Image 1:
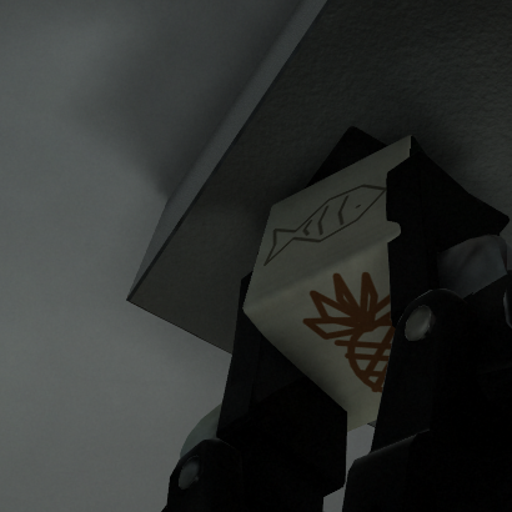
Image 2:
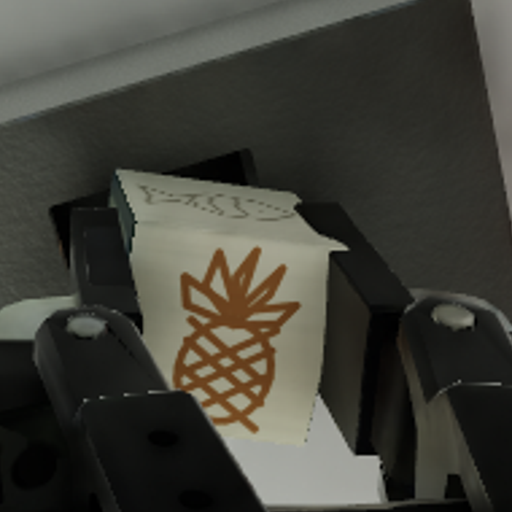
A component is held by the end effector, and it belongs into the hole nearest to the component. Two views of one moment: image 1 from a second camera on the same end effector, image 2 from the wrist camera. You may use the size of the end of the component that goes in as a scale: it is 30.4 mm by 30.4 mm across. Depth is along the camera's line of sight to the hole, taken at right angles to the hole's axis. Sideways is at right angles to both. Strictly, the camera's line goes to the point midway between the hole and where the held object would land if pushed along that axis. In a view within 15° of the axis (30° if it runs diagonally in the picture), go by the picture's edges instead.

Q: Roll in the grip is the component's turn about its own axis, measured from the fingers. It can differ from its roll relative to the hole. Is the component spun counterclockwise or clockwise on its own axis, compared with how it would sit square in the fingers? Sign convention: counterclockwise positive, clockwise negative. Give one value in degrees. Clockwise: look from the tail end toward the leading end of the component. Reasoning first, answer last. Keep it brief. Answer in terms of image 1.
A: Across its leading end, its midline runs from (316, 264) to (456, 195)
Square in the fingers, that would run from (323, 272) to (449, 187)
So it's rolled about 8° clockwise
=> -8

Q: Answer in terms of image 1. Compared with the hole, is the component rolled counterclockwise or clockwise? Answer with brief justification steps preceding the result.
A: Across its leading end, its midline runs from (316, 264) to (456, 195)
Matched to the hole, that would run from (341, 286) to (431, 172)
So it's rolled about 25° clockwise
=> Clockwise

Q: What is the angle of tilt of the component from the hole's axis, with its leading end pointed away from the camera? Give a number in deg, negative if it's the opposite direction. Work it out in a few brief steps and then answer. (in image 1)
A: Leading end at (384, 231)
30 mm back along its center line: (371, 336)
If it were straight, that would be at (373, 338)
The difference has a component of 1.7 px towards the camera
At about 4.9 px/mm, that's 1.7 / 4.9 = 0.3 mm
Its tail end leans asin(0.3 / 30) = 1° that way, so its leading end points away from the camera
=> 1

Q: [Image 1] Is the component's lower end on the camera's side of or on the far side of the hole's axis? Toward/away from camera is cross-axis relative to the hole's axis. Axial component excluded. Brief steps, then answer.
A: Image 1: leading end at (384, 231), hole at (381, 237)
Image 2: leading end at (188, 267), hole at (174, 273)
Let g be the gap along the axis, d the offset away from image 1's camera, and s the offset to the right in image 1
s ≈ 0.5 mm
In image 1 it looks -1.3 mm out along the axis: 0.58 g + 0.82 d = -1.3
In image 2 it looks 2.4 mm across the axis (right is positive): -0.94 d + 0.33 s = 2.4
Solving: g = 1.1 mm, d = -2.4 mm
=> Camera's side
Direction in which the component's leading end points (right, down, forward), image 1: [0.06, -0.47, 0.88]
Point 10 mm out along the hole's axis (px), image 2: (184, 294)
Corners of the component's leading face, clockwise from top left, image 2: (113, 167), (295, 192), (259, 363), (83, 341)
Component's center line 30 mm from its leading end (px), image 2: (223, 335)
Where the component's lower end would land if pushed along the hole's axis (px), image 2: (187, 265)
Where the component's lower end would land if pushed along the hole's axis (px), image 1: (385, 227)

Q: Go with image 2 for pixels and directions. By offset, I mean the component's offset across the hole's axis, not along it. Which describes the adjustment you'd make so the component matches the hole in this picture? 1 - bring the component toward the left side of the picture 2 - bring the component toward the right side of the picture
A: 1
